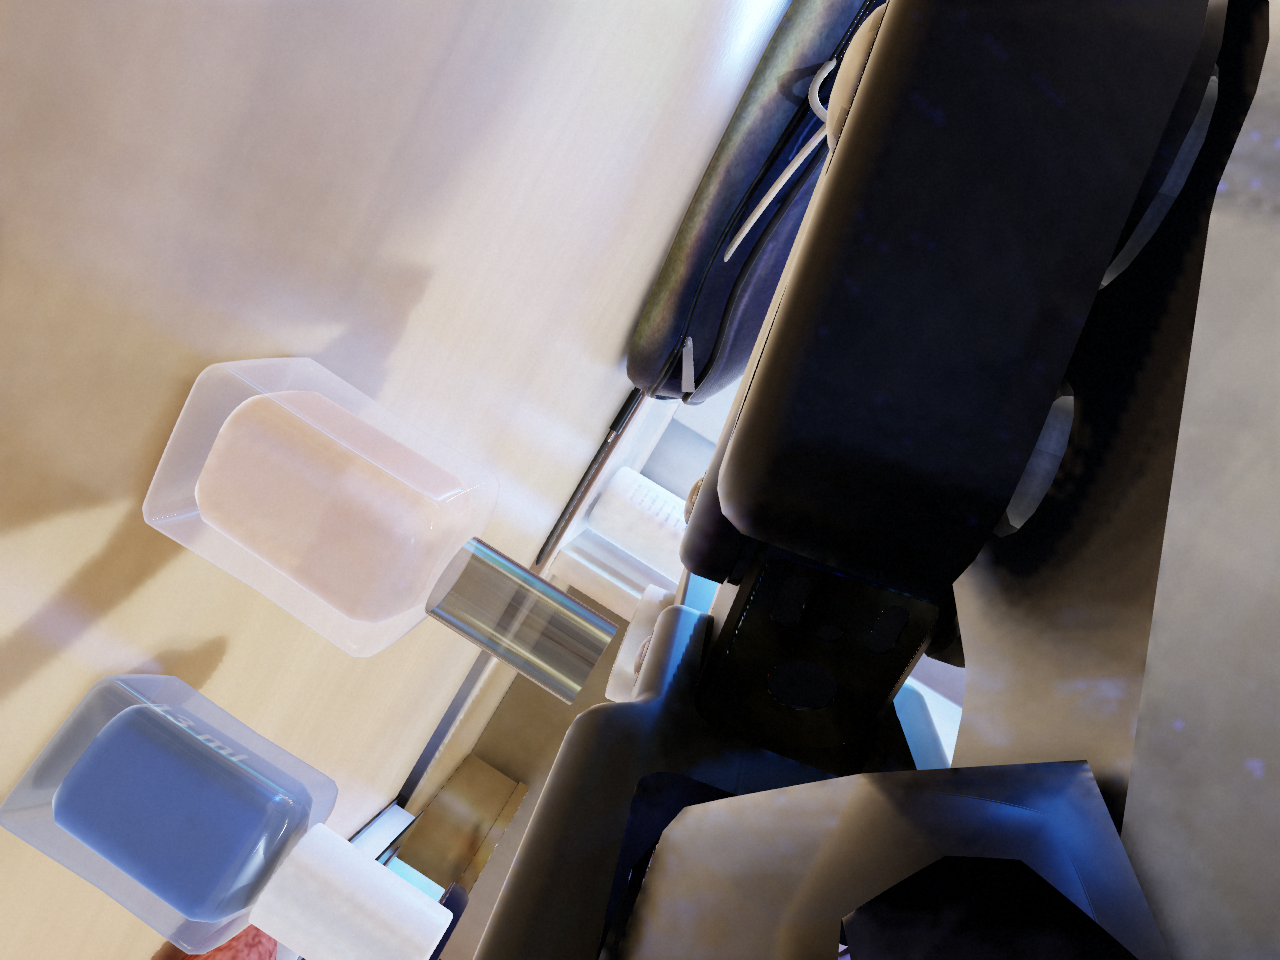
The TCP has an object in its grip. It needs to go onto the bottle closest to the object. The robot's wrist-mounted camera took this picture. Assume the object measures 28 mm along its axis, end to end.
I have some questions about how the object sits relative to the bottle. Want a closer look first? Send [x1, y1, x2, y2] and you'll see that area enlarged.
[500, 450, 780, 730]
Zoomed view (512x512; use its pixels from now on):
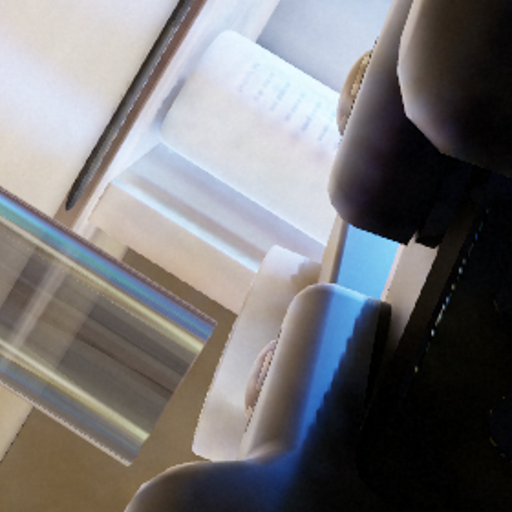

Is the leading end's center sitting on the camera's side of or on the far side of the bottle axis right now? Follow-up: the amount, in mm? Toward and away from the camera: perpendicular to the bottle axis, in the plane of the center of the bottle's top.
Hard to tell from this view: probably between 12.0 mm to the camera's side and 14.0 mm to the far side. I'd look again from closer, or from another side.

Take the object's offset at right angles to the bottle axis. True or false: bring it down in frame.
True

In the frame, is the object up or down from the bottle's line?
It's up from the line in the frame.

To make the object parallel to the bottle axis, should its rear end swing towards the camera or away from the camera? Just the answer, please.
Away

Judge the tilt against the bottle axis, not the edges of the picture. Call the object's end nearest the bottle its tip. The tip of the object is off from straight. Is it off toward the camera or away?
away

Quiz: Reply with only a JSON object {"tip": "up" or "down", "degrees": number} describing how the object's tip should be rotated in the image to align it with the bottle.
{"tip": "up", "degrees": 10}

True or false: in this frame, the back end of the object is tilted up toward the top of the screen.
True
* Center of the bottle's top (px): [174, 394]
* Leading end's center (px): [233, 347]
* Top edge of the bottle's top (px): [218, 321]
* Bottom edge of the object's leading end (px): [192, 452]
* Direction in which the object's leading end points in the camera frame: [-0.93, -0.35, 0.13]
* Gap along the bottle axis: 2.0 mm
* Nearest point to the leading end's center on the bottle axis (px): [196, 407]
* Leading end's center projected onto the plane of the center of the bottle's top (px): [211, 333]
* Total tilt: 12°
